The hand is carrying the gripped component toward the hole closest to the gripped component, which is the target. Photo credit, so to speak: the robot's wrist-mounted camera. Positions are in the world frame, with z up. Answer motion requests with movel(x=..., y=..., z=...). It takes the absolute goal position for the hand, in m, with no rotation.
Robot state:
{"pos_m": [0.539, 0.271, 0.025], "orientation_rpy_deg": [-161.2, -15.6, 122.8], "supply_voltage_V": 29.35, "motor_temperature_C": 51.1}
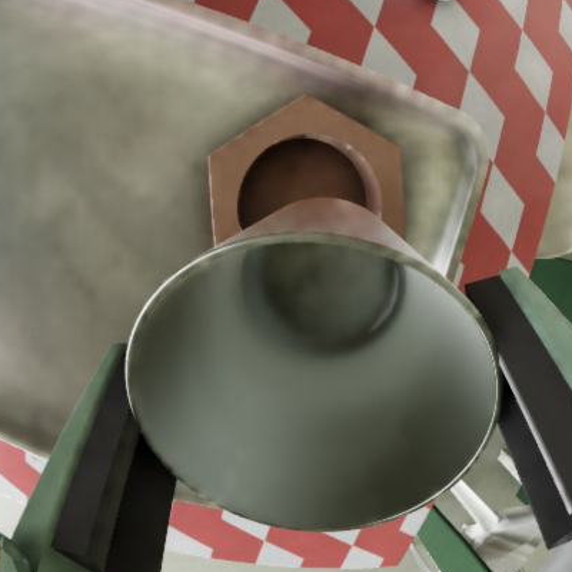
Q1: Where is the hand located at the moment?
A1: [0.539, 0.271, 0.025]

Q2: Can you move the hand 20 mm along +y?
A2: movel(x=0.539, y=0.291, z=0.025)
